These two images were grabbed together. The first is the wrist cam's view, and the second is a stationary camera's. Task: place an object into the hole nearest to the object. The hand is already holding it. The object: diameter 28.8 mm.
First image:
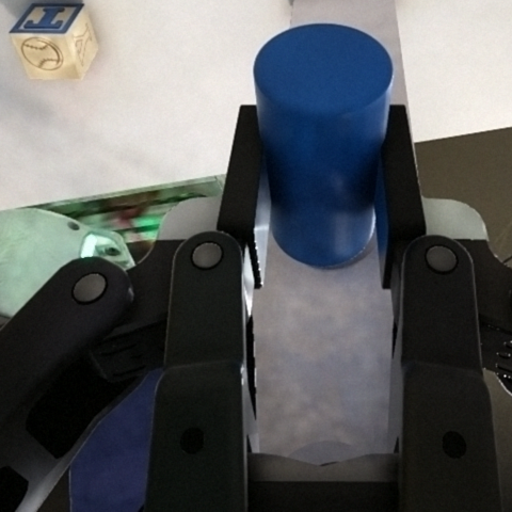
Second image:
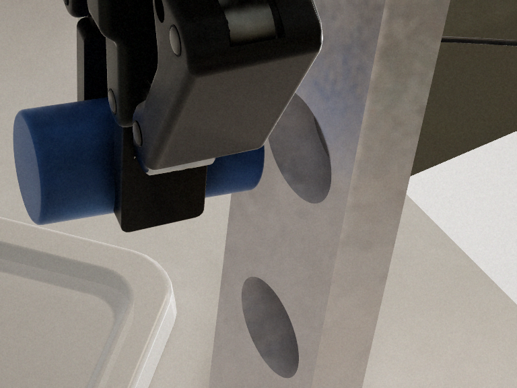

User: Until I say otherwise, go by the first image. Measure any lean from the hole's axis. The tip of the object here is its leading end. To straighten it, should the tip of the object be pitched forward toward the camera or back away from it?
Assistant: The tip should be pitched forward toward the camera.
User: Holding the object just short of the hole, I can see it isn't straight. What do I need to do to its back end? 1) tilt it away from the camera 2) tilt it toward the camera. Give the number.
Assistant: 1
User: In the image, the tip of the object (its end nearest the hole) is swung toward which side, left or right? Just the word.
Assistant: left
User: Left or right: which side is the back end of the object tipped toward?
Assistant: Right
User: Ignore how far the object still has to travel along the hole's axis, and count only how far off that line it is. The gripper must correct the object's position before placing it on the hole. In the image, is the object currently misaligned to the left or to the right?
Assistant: To the left
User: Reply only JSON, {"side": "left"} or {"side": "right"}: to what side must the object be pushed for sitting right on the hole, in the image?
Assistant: {"side": "right"}
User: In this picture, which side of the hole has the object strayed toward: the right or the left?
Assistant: It has strayed toward the left.
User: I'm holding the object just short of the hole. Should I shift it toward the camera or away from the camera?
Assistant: I should shift it away from the camera.
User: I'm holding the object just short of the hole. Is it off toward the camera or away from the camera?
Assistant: It's off toward the camera.
